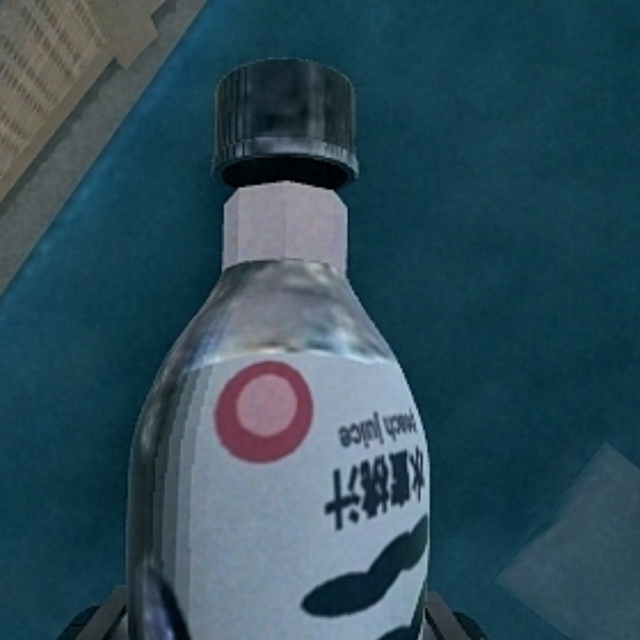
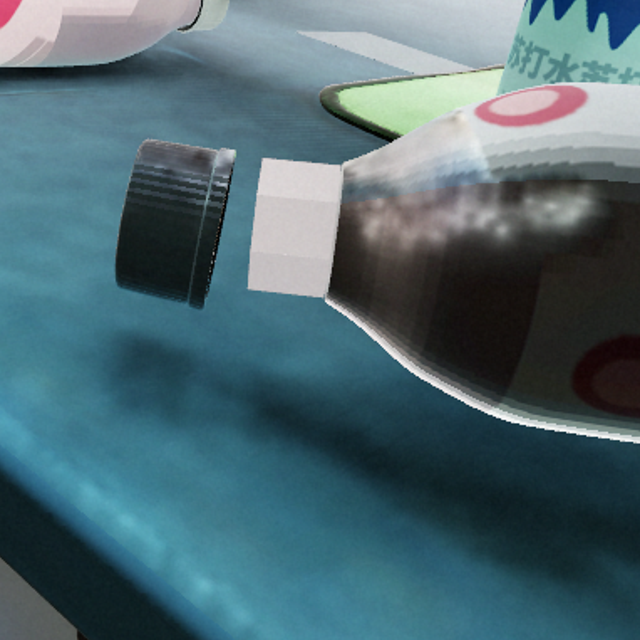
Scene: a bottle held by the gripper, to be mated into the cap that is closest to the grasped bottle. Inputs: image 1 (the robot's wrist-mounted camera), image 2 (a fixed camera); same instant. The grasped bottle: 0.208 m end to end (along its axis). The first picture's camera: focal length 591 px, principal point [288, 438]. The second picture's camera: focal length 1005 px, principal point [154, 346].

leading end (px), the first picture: [285, 206]
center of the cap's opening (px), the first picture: [284, 178]
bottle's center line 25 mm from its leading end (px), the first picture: [283, 316]
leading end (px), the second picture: [255, 224]
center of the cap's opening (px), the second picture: [219, 231]
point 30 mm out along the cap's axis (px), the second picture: [363, 259]
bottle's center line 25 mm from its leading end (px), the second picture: [379, 238]
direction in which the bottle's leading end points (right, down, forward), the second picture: [-0.98, -0.12, 0.12]
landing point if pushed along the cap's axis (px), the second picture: [222, 218]
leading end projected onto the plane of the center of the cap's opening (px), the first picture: [286, 174]
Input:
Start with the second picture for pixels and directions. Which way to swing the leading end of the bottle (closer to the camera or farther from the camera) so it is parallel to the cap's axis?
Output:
closer
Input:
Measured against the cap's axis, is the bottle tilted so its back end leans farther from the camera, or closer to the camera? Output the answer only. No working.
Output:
closer
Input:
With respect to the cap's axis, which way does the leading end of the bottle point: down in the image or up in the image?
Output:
down
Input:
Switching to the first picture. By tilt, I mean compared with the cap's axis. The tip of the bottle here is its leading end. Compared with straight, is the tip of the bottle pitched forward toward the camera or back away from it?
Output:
The tip is pitched back away from the camera.
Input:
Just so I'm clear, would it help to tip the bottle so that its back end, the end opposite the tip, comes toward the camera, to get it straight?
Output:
No
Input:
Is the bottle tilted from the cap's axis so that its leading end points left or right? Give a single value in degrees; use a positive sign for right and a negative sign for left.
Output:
1
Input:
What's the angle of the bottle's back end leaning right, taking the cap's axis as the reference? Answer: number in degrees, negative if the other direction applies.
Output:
-1
